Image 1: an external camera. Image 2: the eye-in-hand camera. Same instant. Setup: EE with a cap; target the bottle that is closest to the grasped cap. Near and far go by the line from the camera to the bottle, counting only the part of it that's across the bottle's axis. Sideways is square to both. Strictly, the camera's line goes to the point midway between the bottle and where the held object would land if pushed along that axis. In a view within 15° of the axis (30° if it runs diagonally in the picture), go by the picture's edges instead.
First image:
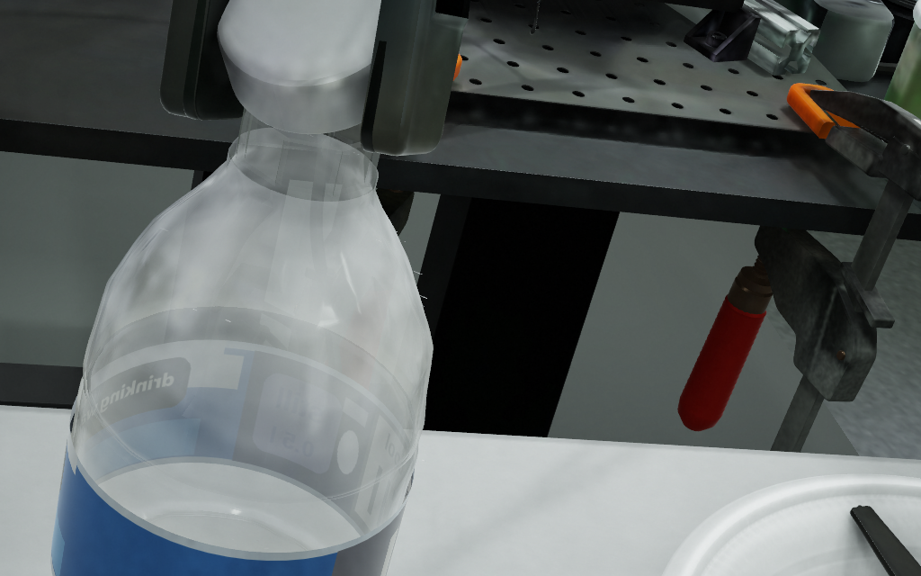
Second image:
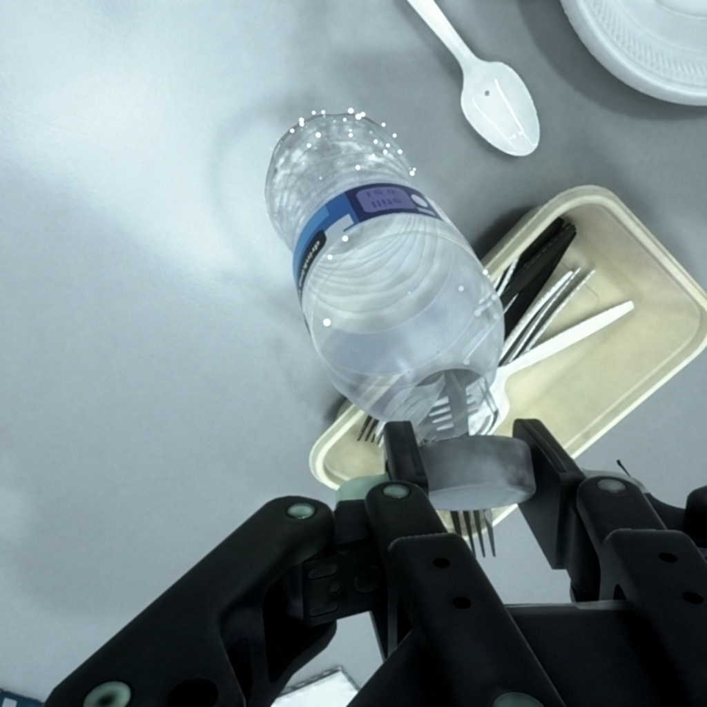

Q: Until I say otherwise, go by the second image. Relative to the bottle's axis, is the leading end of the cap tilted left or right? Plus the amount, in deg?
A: right, 20°

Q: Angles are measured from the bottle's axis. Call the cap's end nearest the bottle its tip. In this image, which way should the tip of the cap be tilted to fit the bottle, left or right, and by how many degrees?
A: Left, 20 degrees

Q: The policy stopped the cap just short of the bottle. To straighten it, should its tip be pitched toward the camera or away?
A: Its tip should be pitched away from the camera.

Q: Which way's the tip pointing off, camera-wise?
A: Toward the camera.
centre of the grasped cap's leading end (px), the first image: [322, 65]
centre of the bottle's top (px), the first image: [314, 115]
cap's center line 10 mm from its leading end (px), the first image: [312, 22]
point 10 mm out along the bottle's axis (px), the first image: [326, 59]
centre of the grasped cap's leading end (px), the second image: [468, 451]
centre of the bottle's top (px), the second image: [457, 427]
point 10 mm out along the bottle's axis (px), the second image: [471, 453]
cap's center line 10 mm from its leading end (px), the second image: [472, 491]
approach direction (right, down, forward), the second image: [-0.20, -0.56, 0.80]
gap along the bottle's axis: 8.9 mm
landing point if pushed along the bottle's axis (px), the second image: [456, 427]
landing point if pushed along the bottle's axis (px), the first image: [312, 114]
